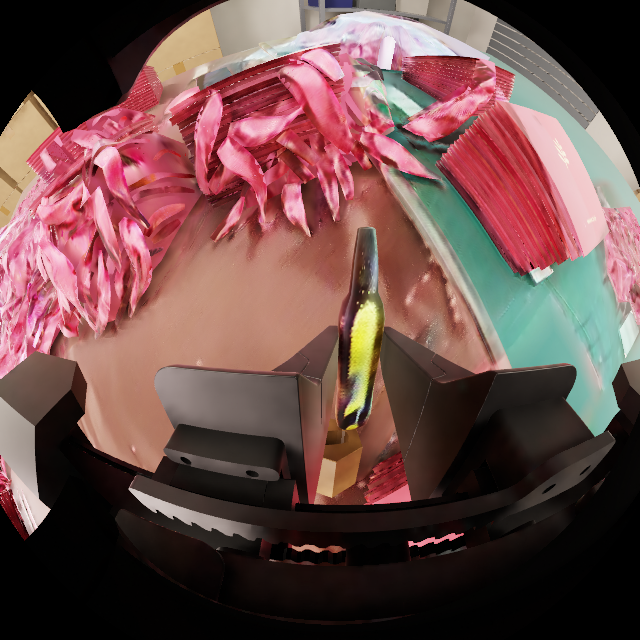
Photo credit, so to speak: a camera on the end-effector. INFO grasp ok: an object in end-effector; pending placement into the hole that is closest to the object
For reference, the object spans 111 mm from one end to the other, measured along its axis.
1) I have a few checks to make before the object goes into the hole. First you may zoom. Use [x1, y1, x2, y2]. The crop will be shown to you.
[260, 250, 460, 450]
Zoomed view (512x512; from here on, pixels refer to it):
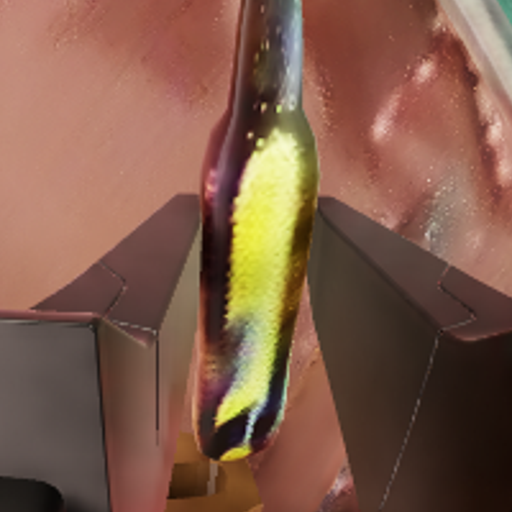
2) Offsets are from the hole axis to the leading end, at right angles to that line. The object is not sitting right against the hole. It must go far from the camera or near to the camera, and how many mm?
Near to the camera, by 7.4 mm.
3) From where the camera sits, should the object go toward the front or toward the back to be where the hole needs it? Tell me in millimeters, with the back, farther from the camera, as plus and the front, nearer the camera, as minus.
-7.4 mm
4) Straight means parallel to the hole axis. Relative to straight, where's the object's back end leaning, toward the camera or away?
It's leaning toward the camera.
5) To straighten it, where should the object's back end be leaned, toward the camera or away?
It should be leaned away from the camera.
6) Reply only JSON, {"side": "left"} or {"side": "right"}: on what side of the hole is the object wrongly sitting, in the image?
{"side": "right"}
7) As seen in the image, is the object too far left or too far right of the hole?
Too far right
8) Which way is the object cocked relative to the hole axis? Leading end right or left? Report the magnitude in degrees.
1° right
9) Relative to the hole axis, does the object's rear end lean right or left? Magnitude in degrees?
1° left
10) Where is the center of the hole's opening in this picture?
[181, 480]
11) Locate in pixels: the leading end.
[233, 452]
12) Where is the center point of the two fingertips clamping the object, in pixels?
[241, 223]
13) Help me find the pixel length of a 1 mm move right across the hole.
4.4
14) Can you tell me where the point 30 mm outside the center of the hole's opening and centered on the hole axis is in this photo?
[190, 374]
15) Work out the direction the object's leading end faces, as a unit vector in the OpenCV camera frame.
[0.02, 0.85, 0.53]
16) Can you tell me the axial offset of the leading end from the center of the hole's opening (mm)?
3.4
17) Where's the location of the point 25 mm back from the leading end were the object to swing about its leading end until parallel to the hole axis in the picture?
[244, 365]
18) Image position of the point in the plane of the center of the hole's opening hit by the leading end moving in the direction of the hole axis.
[231, 462]
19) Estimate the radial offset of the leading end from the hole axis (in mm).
13.2
